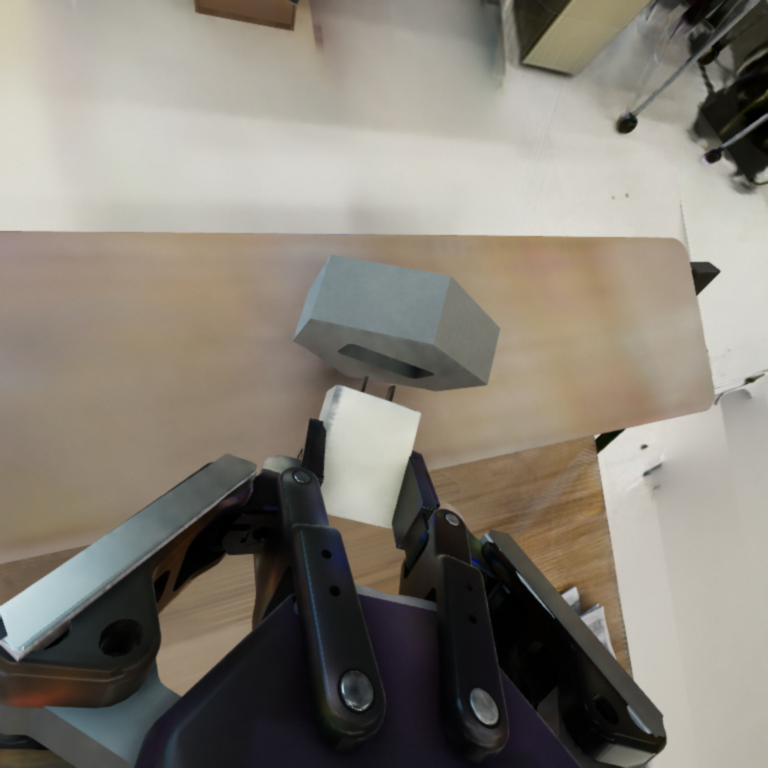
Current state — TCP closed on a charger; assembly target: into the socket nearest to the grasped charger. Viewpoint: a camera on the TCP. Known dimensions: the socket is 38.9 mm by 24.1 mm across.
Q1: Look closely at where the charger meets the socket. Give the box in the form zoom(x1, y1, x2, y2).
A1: zoom(270, 260, 550, 540)
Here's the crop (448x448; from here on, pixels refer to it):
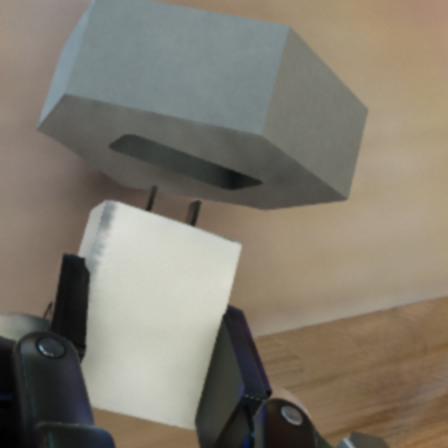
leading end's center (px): (174, 194)
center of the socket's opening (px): (184, 164)
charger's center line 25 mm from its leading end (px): (150, 284)
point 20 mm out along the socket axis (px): (164, 236)
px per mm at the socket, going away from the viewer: 0.9
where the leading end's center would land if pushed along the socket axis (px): (182, 167)
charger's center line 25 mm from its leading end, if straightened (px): (149, 285)
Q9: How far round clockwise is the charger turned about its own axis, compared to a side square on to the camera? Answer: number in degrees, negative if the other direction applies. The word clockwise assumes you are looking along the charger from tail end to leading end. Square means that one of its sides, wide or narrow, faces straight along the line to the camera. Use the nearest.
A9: 16
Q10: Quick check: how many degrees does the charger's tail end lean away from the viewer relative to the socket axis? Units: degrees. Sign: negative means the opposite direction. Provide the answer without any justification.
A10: -3
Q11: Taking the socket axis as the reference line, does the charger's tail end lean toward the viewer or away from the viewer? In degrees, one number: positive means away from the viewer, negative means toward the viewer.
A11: -3
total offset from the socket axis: 4 mm
